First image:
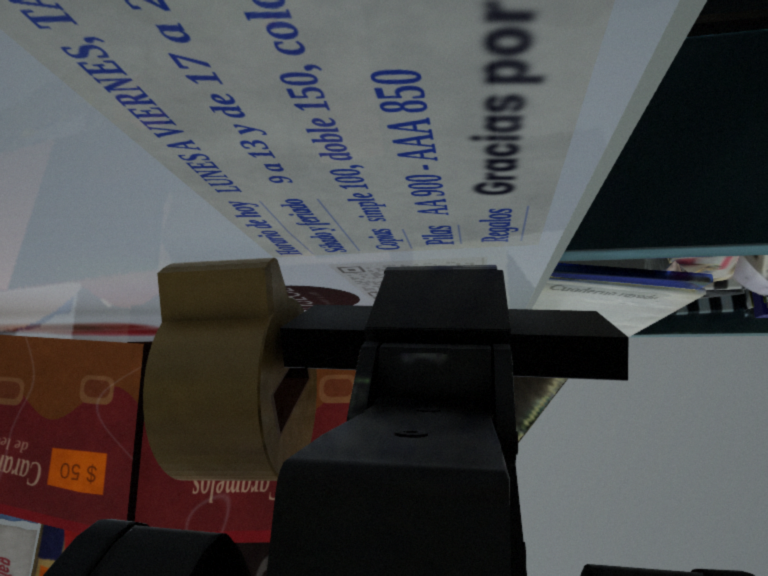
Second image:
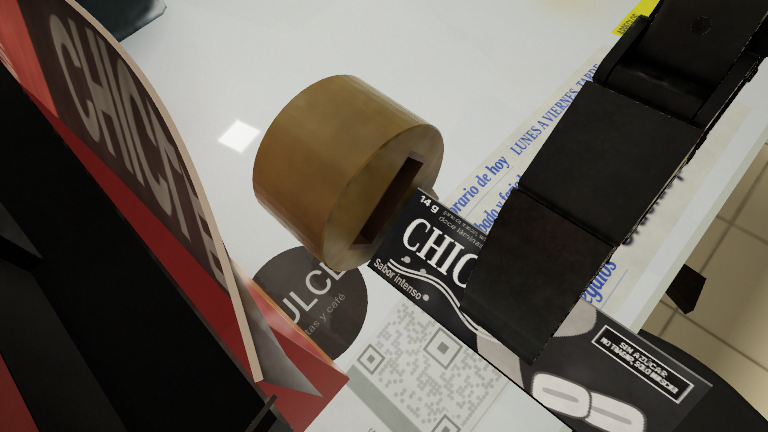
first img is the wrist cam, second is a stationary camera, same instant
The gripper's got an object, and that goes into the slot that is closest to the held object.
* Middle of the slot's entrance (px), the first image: (293, 385)
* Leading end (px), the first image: (299, 333)
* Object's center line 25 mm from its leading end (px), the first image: (373, 335)
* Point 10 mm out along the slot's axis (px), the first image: (323, 384)
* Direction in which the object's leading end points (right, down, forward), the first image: [-0.99, -0.01, 0.17]
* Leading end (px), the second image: (396, 228)
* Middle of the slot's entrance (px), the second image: (388, 203)
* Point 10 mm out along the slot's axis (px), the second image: (410, 220)
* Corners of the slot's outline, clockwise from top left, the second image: (408, 156), (423, 163), (371, 244), (352, 244)
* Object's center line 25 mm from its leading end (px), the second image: (451, 268)
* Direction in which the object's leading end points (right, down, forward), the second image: [-0.72, -0.53, 0.44]
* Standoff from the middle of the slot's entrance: 1.7 mm
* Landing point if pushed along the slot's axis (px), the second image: (393, 225)
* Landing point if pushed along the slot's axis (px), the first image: (293, 333)

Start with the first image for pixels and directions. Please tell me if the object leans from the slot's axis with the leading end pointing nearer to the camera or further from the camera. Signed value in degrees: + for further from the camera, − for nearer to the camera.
1.3

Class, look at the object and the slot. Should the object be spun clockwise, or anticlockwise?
anticlockwise

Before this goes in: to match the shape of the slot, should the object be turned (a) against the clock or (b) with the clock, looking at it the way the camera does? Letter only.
a

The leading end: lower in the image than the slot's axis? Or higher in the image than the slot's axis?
Higher

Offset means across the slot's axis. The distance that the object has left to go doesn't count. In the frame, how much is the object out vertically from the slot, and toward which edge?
16.8 mm, toward the top edge

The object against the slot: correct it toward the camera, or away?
toward the camera

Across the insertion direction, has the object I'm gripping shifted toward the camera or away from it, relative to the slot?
It has shifted away from the camera.

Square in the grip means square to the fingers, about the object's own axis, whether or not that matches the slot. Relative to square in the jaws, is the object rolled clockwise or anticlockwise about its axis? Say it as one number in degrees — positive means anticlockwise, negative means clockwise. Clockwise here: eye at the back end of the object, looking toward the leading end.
-10.6

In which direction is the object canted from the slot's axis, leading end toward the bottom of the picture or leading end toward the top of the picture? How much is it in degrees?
3.5 degrees up

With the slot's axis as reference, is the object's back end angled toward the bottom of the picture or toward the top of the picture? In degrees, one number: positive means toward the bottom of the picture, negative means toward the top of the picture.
3.5

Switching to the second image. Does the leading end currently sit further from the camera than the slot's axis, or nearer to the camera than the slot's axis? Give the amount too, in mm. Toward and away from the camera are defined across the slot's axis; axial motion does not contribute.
16.1 mm further

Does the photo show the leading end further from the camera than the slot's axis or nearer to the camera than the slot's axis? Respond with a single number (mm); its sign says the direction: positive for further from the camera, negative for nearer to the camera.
16.1

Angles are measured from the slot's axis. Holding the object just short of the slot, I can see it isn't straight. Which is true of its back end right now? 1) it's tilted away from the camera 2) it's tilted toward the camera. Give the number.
2

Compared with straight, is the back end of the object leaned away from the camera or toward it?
Toward the camera
